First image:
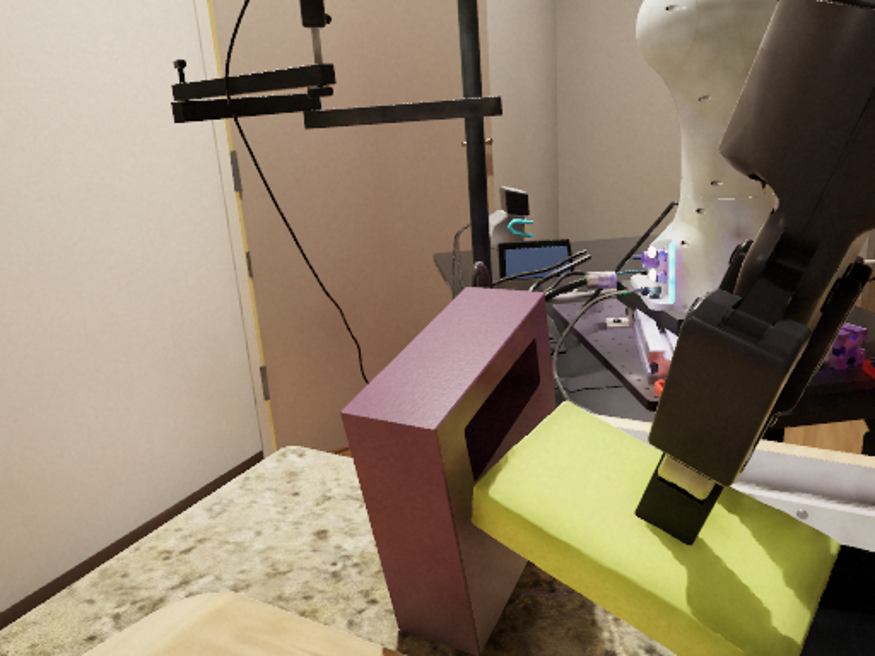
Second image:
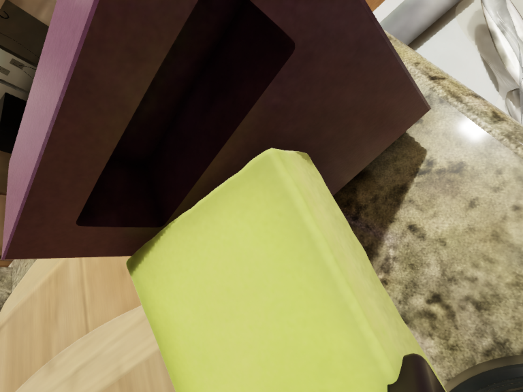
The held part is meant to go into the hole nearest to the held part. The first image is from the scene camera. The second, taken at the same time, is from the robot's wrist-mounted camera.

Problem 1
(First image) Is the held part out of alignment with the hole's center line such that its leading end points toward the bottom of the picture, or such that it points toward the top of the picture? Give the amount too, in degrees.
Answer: Up, 19°
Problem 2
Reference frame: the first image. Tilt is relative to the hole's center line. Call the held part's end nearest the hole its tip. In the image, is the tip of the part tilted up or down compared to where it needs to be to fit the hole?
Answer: up
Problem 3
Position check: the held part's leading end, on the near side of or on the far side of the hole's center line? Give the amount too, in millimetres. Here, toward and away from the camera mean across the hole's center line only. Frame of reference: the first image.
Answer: Near side, 1 mm
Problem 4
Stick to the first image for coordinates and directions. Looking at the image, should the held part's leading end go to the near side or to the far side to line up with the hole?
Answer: Far side
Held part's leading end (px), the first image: (517, 456)
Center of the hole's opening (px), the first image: (506, 404)
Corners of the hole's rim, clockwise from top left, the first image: (535, 334), (540, 384), (473, 485), (463, 429)
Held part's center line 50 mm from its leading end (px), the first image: (628, 521)
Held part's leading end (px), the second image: (204, 209)
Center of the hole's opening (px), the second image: (176, 144)
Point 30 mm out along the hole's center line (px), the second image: (212, 237)
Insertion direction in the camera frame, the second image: [-0.42, -0.75, 0.51]
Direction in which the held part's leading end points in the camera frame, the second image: [-0.45, -0.87, 0.21]
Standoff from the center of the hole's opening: 9 mm
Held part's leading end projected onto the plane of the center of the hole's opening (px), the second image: (196, 187)
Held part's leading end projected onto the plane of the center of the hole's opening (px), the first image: (497, 452)
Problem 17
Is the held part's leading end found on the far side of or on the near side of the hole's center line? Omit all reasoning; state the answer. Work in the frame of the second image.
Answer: Far side
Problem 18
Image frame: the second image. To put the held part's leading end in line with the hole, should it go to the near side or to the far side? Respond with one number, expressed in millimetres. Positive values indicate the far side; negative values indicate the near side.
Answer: -20
